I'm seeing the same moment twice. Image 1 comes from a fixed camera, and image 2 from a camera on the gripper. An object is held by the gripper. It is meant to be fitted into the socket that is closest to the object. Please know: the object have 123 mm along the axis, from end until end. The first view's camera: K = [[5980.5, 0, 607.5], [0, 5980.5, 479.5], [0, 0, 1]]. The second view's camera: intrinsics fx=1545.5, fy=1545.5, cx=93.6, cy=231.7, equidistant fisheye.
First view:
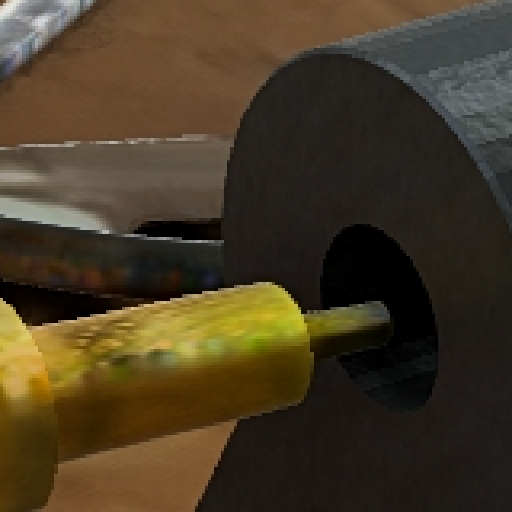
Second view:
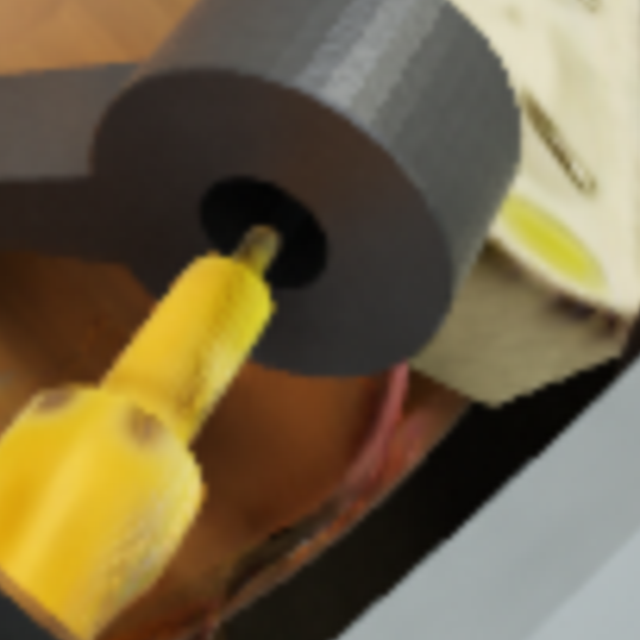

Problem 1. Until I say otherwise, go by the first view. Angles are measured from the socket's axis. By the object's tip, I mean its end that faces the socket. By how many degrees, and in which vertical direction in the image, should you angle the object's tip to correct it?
4° up
